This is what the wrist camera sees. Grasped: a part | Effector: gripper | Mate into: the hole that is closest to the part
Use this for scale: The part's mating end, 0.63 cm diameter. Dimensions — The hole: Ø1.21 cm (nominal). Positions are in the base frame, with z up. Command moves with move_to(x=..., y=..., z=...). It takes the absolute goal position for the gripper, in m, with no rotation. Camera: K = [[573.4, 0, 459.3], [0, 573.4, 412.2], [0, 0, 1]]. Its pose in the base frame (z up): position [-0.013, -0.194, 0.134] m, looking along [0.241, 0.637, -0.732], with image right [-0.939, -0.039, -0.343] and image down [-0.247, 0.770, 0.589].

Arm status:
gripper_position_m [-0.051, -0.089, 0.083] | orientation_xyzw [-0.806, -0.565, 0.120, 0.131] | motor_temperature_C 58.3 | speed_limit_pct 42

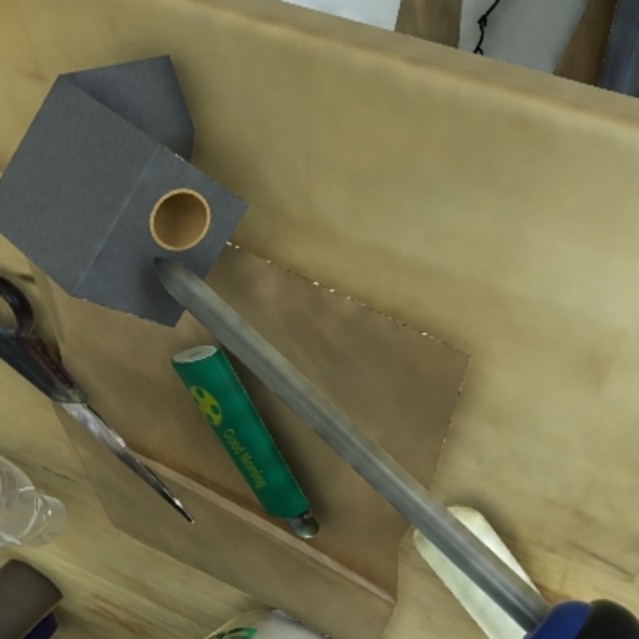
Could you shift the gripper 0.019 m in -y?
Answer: move_to(x=-0.051, y=-0.108, z=0.083)
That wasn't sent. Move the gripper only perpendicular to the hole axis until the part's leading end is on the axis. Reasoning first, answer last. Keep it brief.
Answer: Now at [-0.051, -0.089, 0.083]
Move by [-0.003, -0.003, -0.009]
x: -0.051 - 0.003 = -0.054
y: -0.089 - 0.003 = -0.092
z: 0.083 - 0.009 = 0.074
Answer: move_to(x=-0.054, y=-0.092, z=0.074)
